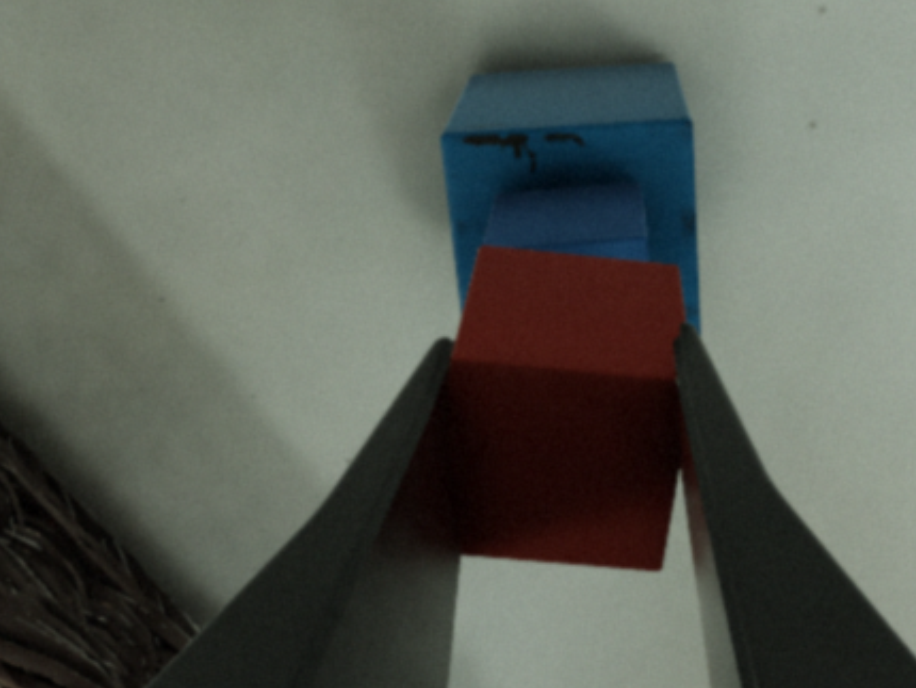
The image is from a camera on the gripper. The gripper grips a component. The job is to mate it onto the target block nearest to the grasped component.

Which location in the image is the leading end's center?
(569, 340)
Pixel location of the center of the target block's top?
(571, 319)
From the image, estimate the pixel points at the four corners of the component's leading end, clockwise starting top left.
(479, 242), (679, 263), (652, 430), (466, 413)
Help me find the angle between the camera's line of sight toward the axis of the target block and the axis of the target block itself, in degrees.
28°
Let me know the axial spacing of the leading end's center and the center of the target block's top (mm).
30.2 mm
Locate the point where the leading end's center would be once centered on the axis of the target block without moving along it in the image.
(564, 414)
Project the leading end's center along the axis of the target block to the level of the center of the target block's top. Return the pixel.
(575, 256)
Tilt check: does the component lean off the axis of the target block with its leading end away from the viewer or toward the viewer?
toward
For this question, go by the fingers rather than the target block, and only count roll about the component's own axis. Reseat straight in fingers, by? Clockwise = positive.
-10°
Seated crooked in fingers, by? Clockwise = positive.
+10°
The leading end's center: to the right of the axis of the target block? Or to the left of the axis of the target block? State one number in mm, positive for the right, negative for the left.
0.0
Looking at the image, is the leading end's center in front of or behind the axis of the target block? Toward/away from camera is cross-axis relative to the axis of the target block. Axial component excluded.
in front
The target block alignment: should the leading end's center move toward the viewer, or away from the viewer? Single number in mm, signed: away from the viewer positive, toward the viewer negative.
12.4
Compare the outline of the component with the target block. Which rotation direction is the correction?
Counterclockwise
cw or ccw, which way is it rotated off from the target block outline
cw
